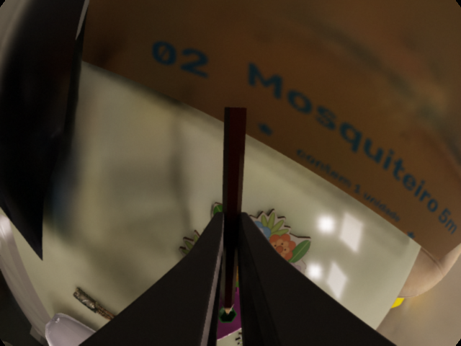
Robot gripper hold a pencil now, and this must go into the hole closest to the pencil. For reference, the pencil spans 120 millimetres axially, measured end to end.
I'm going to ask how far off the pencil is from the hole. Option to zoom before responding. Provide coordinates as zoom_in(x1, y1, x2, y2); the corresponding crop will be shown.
zoom_in(170, 246, 270, 346)
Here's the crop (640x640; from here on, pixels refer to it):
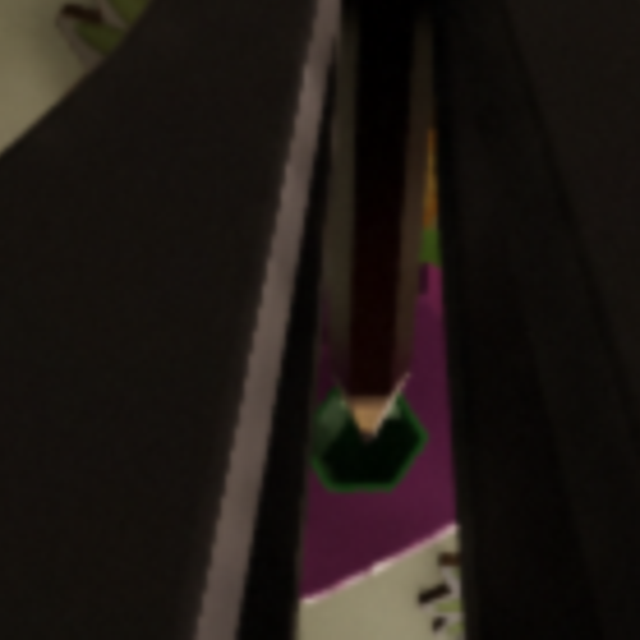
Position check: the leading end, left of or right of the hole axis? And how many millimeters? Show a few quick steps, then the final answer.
Leading end at x=366, y=441, hole at x=362, y=439
Gap along the axis ≈ 1.0 mm
Pushed straight in, it lands at x=367, y=442
Its miss has a component of 4.5 px right
Scale that way ≈ 9.9 px/mm
Offset = 4.5 / 9.9 = 0.5 mm
Answer: right, 0.5 mm
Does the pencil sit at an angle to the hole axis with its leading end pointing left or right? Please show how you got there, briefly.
Leading end at x=366, y=441
50 mm back along its center line: x=381, y=116
If it were straight, that would be at x=322, y=369
The difference has a component of 50.9 px right
At about 14.38 px/mm, that's 50.9 / 14.38 = 3.5 mm
Its rear end leans asin(3.5 / 50) = 4° that way, so its leading end points left
Answer: left
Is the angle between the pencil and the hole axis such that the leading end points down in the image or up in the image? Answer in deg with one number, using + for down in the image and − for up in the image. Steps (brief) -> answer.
Leading end at x=366, y=441
50 mm back along its center line: x=381, y=116
If it were straight, that would be at x=322, y=369
The difference has a component of 268.6 px up in the image
At about 13.19 px/mm, that's 268.6 / 13.19 = 20.4 mm
Its rear end leans asin(20.4 / 50) = 24° that way, so its leading end points down in the image
Answer: 24
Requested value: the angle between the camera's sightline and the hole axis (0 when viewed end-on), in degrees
7°
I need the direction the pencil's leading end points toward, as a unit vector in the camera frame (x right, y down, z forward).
[-0.03, 0.95, 0.32]
